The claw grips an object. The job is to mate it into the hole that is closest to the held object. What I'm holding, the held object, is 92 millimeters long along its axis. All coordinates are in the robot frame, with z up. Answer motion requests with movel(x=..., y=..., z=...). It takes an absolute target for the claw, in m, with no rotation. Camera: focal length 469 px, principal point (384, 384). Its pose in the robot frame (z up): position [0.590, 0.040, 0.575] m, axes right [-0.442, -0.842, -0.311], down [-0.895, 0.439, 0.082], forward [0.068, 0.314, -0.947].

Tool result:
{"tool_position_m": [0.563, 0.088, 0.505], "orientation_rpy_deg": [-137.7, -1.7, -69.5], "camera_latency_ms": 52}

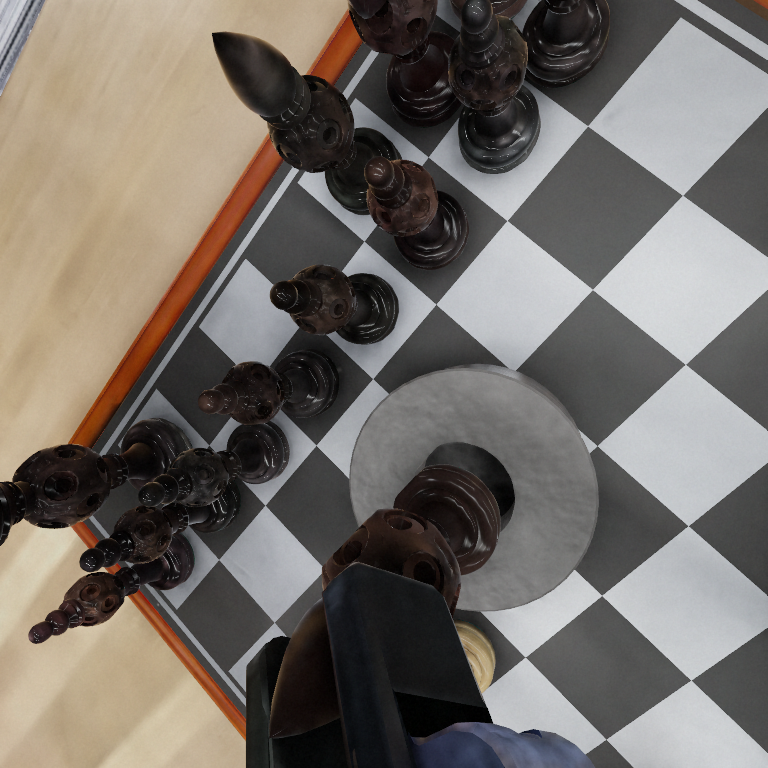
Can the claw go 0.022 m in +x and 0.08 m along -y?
movel(x=0.585, y=0.008, z=0.505)

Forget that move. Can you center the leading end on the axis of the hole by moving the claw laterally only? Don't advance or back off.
movel(x=0.566, y=0.084, z=0.505)

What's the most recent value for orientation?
[-137.7, -1.7, -69.5]
